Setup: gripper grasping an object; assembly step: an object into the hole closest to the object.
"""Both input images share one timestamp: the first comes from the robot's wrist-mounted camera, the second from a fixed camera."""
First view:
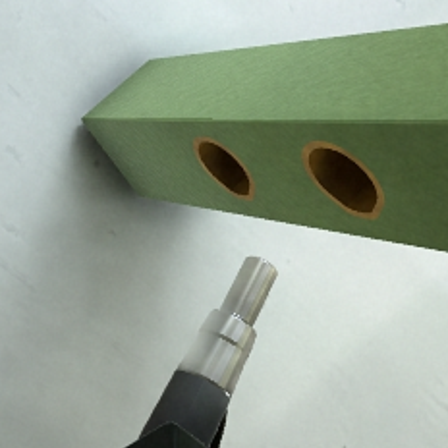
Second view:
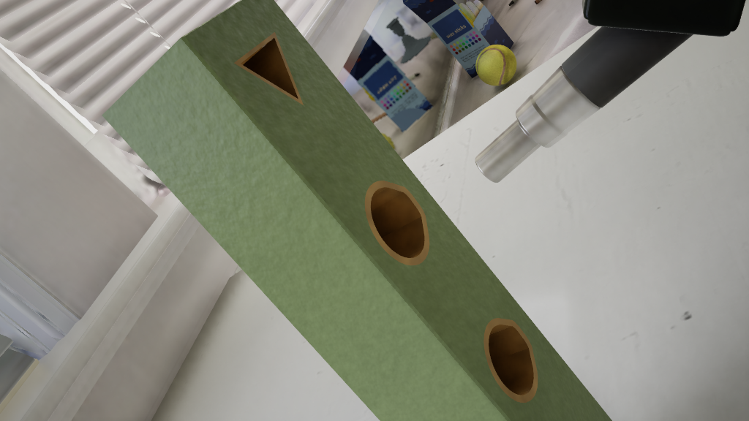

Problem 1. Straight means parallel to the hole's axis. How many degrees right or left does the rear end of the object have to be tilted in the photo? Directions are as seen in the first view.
14° left.
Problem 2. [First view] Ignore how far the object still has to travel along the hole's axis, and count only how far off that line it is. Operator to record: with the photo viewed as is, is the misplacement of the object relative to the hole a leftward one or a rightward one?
Leftward
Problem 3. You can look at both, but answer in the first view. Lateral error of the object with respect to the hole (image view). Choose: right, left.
Left
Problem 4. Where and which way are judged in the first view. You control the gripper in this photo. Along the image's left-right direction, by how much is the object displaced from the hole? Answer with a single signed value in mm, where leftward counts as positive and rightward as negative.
+0.9 mm
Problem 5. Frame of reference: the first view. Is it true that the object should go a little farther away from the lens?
Yes
